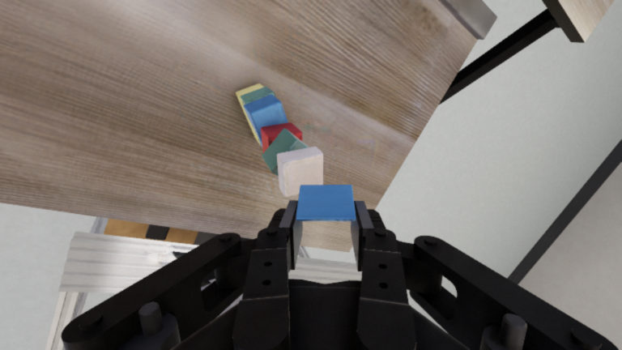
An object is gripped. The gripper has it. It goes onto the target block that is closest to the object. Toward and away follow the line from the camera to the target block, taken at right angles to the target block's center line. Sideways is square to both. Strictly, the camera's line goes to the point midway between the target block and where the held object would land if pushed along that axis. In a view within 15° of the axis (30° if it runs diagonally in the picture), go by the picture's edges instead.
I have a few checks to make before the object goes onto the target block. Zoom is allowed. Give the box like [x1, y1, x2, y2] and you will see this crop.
[240, 120, 400, 280]
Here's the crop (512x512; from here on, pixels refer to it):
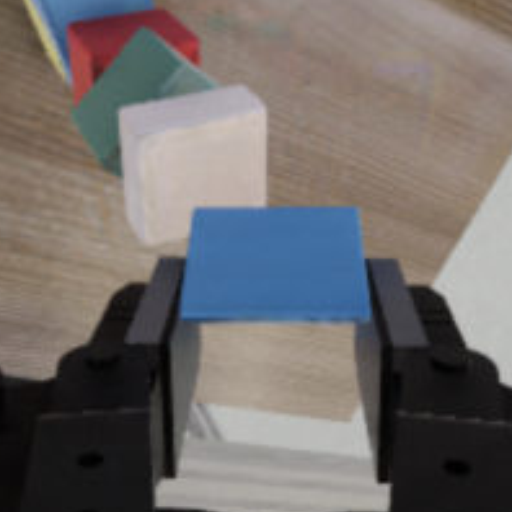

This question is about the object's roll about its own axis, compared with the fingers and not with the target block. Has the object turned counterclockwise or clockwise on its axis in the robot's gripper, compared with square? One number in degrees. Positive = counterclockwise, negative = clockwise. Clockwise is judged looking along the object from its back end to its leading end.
0.7

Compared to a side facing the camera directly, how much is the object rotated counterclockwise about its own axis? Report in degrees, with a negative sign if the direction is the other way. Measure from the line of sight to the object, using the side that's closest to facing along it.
1.5

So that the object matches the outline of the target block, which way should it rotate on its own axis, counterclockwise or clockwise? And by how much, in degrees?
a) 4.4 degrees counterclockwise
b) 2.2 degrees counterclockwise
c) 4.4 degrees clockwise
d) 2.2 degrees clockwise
d

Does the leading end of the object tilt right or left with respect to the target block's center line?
right
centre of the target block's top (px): (206, 179)
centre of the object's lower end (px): (277, 264)
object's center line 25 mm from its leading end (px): (275, 361)
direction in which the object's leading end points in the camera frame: [0.06, -0.56, 0.83]
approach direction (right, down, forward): [-0.39, -0.44, 0.81]

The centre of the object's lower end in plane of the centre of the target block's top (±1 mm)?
no
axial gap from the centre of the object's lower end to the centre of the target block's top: 36.2 mm
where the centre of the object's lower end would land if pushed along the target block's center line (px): (206, 178)
